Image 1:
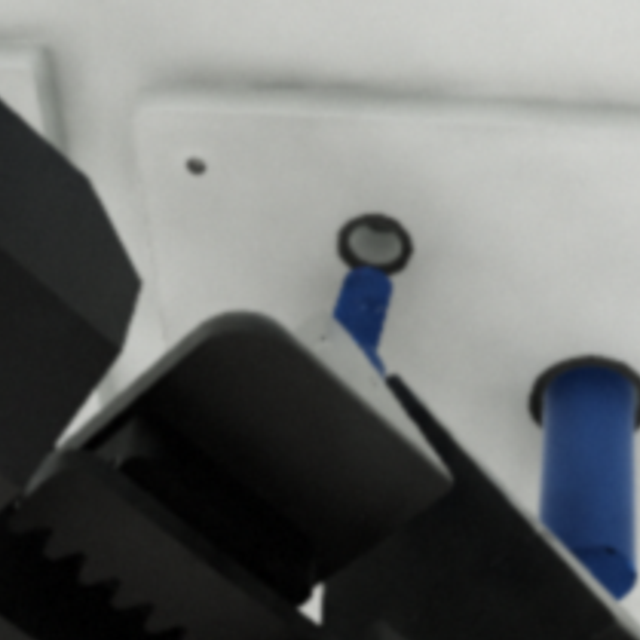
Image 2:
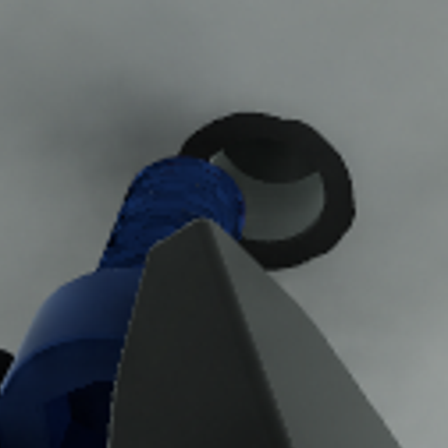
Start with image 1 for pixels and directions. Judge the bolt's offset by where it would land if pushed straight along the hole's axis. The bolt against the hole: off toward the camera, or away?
away
